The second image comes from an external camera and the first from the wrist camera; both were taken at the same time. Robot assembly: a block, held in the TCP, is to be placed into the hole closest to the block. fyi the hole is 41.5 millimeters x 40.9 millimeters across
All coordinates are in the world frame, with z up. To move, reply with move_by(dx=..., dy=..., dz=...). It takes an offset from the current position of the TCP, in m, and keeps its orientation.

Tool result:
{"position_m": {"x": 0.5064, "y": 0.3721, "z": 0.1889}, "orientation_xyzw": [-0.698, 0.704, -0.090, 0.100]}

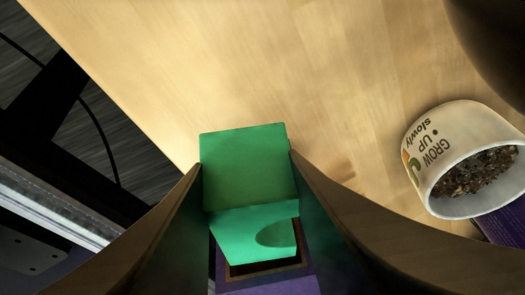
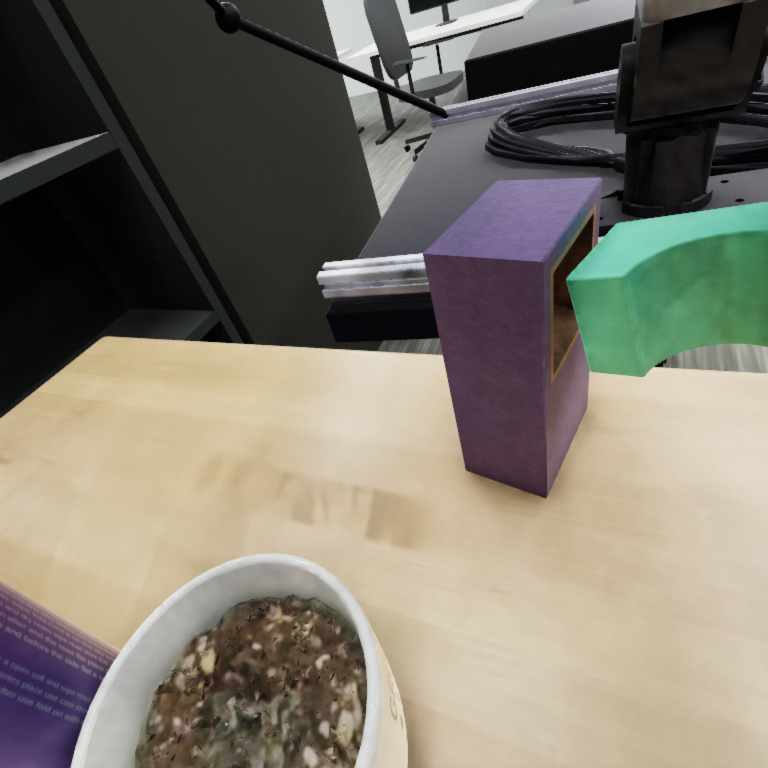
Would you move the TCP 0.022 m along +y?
move_by(dx=0.0000, dy=0.0220, dz=0.0000)
